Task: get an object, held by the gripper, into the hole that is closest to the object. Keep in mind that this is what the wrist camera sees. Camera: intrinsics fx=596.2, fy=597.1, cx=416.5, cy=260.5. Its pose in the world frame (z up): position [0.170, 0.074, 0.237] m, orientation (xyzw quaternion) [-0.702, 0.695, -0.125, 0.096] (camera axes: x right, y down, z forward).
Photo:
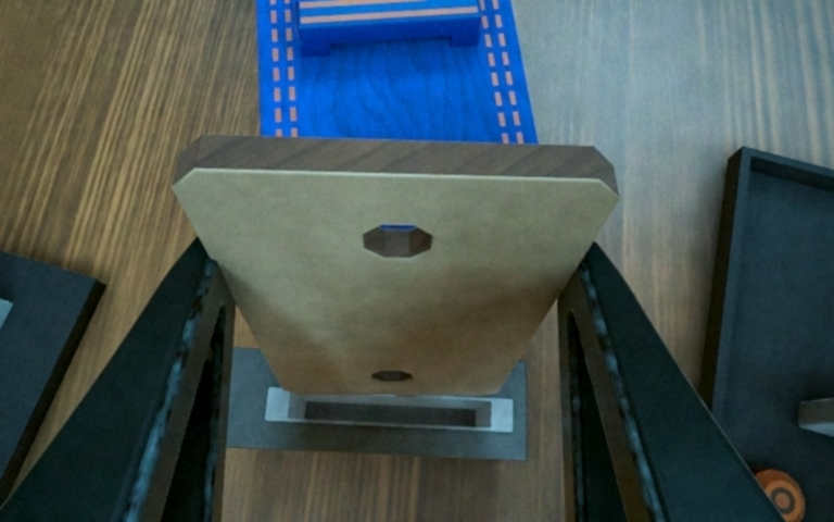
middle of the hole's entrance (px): (390, 409)
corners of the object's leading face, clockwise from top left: (295, 373), (485, 375), (487, 396), (293, 394)
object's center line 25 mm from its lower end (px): (392, 355)
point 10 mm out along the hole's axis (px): (390, 407)
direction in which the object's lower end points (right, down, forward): [-0.05, 0.46, 0.88]
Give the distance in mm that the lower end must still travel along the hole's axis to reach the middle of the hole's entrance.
Can't tell exactly from nearly end-on: roughly 10 to 29 mm. A look from the side would help.
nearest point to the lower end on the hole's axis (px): (390, 406)
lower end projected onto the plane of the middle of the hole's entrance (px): (391, 389)
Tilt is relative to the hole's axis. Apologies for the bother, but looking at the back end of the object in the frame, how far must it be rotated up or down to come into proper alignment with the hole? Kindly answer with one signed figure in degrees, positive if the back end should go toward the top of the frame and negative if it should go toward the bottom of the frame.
-9.7°
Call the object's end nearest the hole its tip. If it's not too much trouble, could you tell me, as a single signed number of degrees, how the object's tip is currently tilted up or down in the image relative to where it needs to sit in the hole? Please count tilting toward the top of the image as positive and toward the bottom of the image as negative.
-9.7°
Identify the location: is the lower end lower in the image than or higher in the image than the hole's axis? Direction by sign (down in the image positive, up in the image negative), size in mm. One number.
-5.8
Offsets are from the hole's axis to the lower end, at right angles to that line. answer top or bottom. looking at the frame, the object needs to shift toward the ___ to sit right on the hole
bottom
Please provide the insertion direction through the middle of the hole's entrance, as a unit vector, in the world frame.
[0.00, 0.00, -1.00]
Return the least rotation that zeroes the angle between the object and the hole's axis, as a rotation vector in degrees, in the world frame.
[0, -10, 0]
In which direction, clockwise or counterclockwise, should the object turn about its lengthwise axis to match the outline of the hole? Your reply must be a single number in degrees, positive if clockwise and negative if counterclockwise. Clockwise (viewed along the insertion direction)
2.2
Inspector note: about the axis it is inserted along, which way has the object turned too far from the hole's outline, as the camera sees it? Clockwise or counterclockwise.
counterclockwise
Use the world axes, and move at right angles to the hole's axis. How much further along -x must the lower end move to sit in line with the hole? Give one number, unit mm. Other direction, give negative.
5.8
